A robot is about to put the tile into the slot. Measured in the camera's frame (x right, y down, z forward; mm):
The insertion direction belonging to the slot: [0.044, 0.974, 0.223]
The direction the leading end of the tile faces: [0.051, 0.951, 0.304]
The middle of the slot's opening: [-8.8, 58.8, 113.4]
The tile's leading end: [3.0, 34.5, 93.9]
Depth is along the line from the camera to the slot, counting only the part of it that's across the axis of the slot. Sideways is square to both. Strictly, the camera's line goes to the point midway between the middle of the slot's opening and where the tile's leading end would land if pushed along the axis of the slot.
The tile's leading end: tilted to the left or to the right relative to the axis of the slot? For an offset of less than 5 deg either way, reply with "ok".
ok
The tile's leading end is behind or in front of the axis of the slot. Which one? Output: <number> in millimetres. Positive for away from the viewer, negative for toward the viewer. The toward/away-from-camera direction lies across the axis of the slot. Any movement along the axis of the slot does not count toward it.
-14.3
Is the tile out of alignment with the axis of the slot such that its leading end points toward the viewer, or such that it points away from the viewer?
away
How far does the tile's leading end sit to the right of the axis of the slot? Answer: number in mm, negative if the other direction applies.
+12.1
